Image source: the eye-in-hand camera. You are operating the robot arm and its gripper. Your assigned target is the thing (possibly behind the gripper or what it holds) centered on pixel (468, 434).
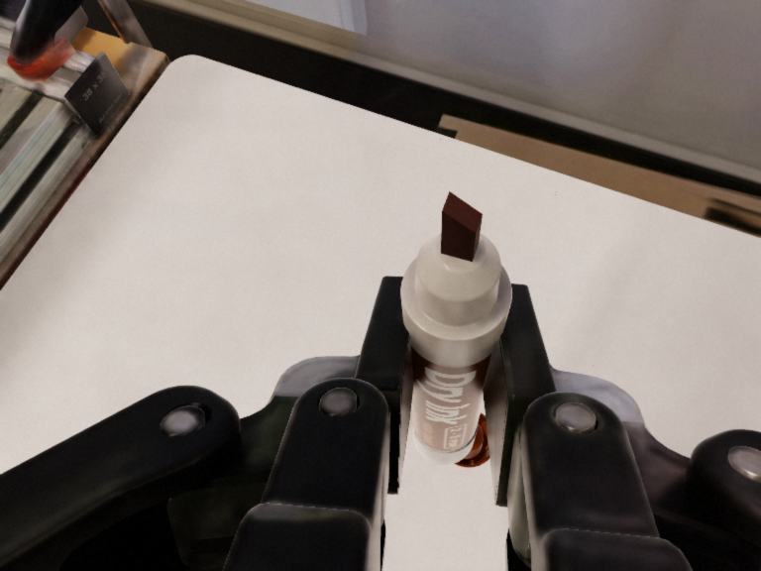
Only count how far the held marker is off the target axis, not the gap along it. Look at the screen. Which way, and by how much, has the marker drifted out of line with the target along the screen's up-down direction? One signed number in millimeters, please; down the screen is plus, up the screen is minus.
+0.9 mm
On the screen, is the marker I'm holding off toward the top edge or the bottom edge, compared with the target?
bottom
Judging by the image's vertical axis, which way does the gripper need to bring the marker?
Up
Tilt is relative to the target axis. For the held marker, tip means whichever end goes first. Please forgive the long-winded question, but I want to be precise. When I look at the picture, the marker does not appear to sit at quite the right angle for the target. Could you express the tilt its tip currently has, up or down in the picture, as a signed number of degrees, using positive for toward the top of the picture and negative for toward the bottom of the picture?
-4°
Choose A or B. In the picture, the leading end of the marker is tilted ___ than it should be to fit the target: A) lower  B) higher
A
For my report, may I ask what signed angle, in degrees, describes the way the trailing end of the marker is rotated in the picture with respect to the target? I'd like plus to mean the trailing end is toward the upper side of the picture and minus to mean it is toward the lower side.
+4°
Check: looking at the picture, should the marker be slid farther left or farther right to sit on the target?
Farther right
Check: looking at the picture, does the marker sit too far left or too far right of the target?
Too far left
